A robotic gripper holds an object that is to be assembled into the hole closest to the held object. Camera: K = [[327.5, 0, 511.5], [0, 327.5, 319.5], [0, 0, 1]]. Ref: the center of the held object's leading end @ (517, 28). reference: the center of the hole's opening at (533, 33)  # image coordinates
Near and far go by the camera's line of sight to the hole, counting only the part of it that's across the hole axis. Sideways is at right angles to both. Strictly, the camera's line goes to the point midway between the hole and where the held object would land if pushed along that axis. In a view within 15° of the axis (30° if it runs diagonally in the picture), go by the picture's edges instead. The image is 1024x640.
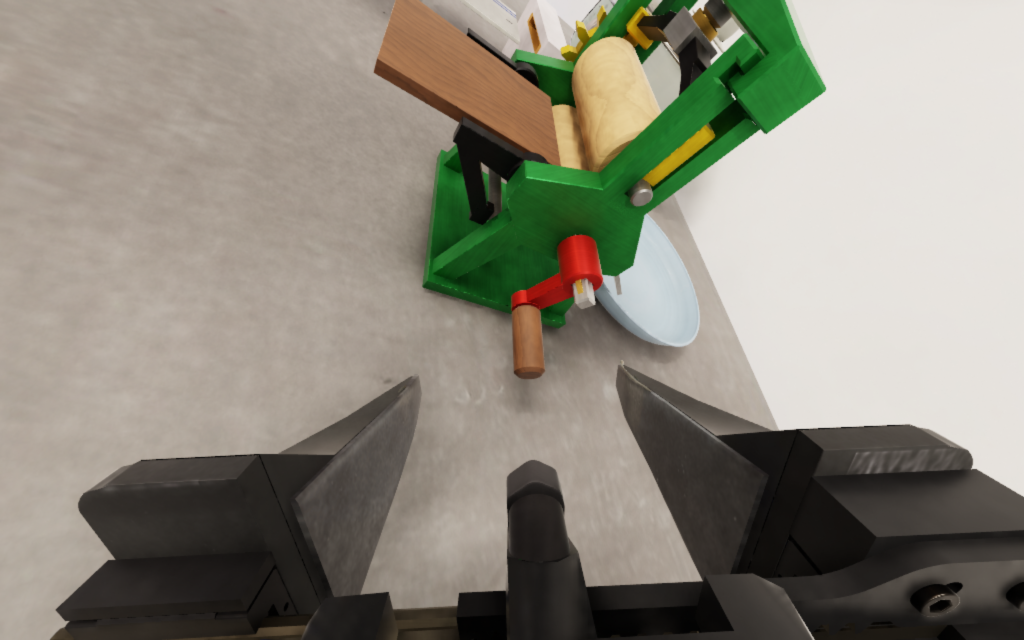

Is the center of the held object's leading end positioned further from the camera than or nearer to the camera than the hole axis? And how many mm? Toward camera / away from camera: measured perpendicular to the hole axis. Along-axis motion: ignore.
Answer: Can't tell exactly from this view: probably between 0.0 mm and 13.0 mm further. I'd look again from closer, or from another side.
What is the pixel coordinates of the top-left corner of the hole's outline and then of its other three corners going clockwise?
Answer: (532, 15), (539, 44), (535, 51), (528, 23)
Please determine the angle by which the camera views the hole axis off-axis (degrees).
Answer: 70°
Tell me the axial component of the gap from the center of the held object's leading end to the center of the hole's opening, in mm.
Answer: 17.8 mm
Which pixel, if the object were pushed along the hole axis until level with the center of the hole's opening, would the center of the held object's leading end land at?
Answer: (530, 39)
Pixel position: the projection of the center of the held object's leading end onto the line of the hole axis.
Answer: (520, 22)
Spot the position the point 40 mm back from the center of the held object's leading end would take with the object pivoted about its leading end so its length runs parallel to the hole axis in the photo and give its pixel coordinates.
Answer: (485, 3)
